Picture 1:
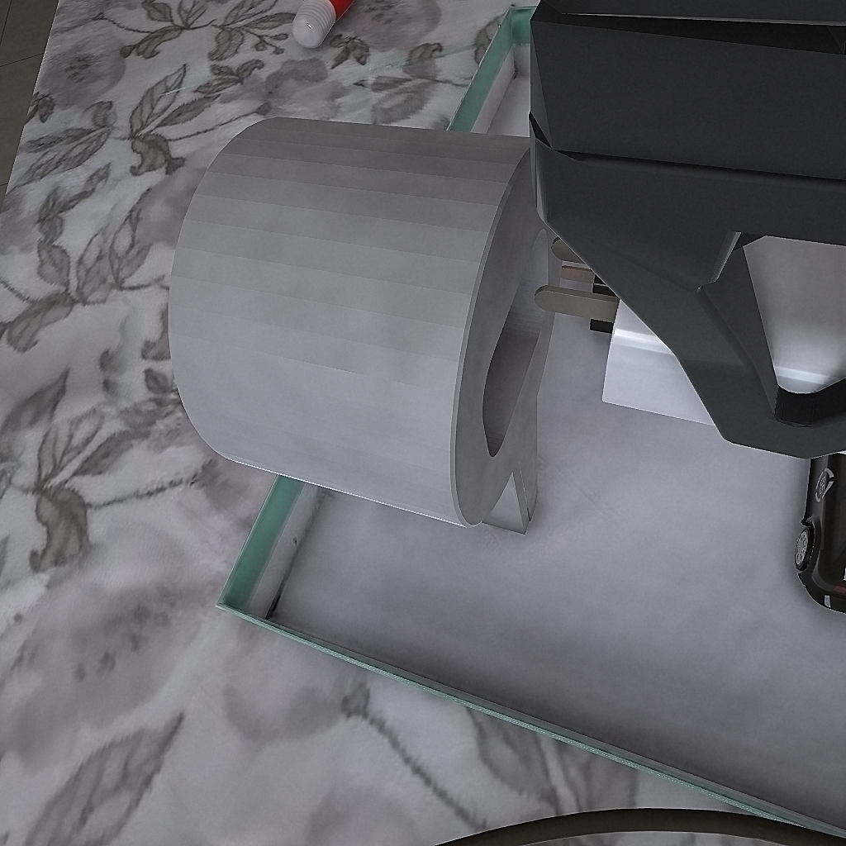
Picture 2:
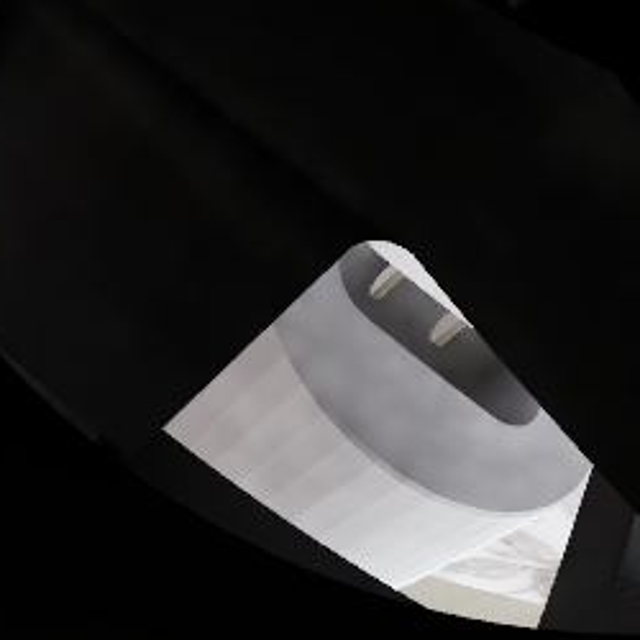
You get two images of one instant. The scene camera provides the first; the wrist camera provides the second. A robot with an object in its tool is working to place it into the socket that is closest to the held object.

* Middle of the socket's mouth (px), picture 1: (519, 344)
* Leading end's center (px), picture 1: (543, 270)
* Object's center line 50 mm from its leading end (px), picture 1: (828, 316)
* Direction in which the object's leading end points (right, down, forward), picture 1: [-0.93, -0.23, 0.30]
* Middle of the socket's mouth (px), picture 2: (452, 315)
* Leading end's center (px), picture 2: (403, 316)
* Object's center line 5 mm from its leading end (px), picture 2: (421, 299)
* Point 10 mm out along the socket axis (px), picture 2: (487, 285)
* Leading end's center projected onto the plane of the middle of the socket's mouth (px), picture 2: (393, 325)
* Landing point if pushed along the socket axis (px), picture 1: (529, 268)
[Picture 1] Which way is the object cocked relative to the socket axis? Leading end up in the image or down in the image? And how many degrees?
Up, 1°
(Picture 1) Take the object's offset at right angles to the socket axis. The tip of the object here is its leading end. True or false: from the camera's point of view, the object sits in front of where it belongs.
True
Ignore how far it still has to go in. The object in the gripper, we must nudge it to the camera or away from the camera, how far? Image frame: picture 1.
Away from the camera, 4 mm.
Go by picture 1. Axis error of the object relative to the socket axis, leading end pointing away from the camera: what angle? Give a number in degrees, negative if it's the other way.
-1
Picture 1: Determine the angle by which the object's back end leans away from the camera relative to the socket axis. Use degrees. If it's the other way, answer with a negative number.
1
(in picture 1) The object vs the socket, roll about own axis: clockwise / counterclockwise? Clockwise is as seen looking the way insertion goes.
Counterclockwise
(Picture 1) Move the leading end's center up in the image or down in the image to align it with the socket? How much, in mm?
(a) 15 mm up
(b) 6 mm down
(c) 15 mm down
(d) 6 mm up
c
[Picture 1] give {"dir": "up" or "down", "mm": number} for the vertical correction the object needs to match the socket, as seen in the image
{"dir": "down", "mm": 15}
